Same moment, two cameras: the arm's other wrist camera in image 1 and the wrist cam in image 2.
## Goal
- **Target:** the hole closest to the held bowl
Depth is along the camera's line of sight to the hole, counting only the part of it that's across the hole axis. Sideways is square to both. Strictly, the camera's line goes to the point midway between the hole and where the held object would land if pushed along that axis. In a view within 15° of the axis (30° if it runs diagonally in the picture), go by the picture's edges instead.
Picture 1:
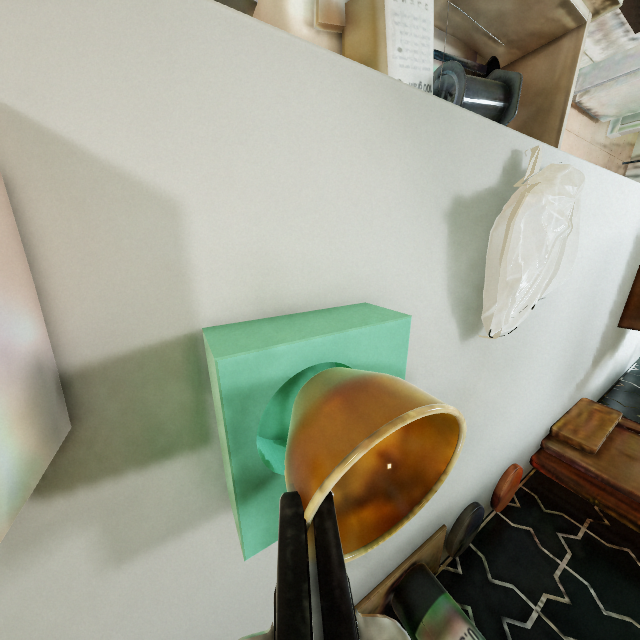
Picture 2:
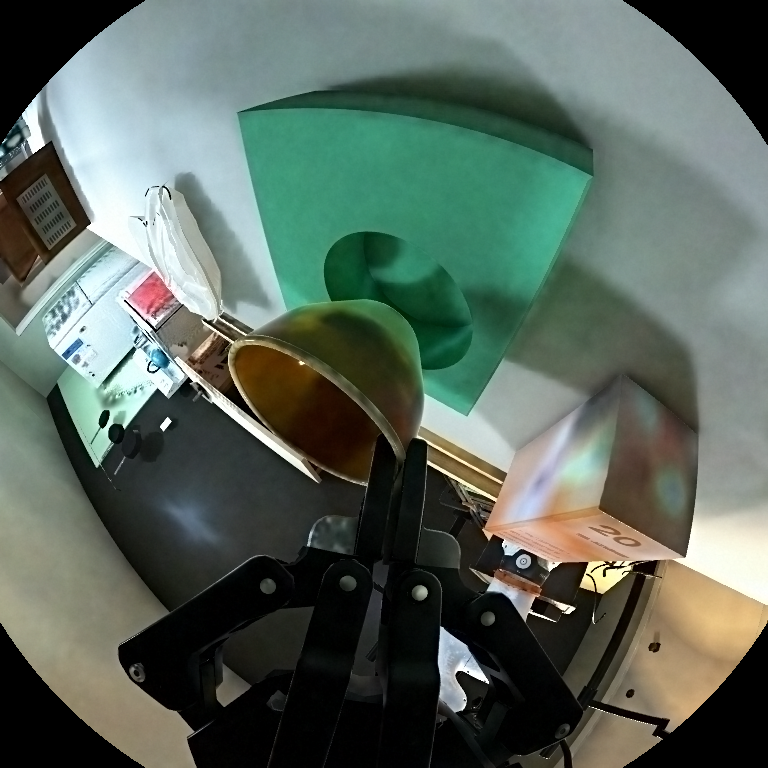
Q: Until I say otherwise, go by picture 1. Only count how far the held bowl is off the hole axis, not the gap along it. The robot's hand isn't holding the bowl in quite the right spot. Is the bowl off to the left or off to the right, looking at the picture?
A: It's off to the right.
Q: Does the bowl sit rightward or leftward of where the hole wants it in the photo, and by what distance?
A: Rightward, 11.1 mm
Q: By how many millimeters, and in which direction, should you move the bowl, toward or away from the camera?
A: 11.1 mm away from the camera
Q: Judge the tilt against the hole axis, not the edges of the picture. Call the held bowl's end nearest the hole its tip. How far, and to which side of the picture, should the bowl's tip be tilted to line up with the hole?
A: 7° to the left
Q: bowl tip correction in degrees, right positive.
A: -7
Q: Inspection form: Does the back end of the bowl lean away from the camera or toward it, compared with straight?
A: The back end leans 5° away from the camera.
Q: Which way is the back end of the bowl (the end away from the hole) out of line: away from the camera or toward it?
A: Away from the camera
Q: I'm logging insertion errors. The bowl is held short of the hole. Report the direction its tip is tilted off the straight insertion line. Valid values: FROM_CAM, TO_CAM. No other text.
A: TO_CAM
